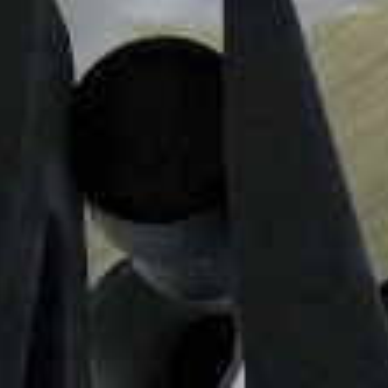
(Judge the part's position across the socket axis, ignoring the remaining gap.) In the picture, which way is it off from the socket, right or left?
right

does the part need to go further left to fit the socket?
yes

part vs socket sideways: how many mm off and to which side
3.6 mm, right

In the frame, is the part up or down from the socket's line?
It's up from the line in the frame.

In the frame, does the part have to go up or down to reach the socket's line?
It has to go down in the frame.

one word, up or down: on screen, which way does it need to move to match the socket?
down

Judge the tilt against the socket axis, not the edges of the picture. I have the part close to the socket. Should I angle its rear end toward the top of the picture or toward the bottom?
Bottom

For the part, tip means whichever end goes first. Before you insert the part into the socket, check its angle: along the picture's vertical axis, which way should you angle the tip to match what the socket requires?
Up

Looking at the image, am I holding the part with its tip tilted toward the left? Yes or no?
Yes

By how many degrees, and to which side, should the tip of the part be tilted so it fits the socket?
8° to the right
